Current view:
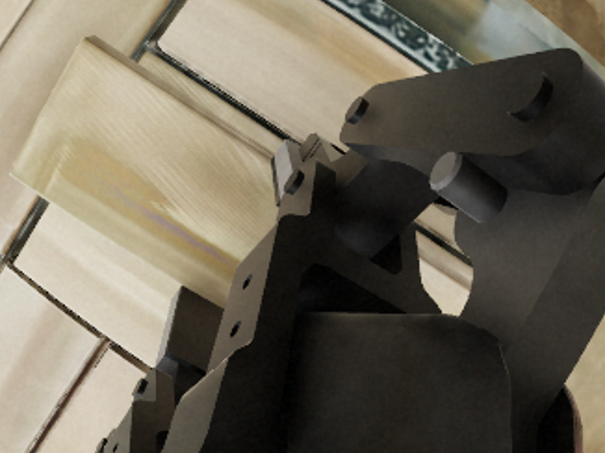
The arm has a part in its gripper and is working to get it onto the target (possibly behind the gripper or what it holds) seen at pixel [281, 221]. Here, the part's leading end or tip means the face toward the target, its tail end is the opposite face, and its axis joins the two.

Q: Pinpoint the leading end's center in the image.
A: (270, 238)
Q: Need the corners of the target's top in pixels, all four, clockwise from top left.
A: (146, 48), (485, 276), (411, 383), (73, 158)
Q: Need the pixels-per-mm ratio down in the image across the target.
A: 2.9
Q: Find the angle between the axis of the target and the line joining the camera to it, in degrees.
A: 5 degrees
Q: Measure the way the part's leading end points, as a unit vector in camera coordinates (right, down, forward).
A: [-0.02, -0.25, 0.97]
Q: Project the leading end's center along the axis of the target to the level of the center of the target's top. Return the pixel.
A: (270, 229)
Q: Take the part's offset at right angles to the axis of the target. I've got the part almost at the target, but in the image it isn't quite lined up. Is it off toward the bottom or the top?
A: bottom
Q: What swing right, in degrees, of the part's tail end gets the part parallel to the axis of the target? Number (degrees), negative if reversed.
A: -2
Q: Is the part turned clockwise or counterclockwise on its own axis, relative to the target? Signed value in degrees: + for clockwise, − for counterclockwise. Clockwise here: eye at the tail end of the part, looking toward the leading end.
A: 0
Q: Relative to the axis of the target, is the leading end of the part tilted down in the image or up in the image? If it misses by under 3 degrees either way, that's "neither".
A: up
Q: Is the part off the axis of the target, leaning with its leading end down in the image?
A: no
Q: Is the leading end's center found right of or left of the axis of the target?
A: left
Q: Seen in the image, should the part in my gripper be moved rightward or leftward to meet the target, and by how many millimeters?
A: Rightward, 3.6 mm
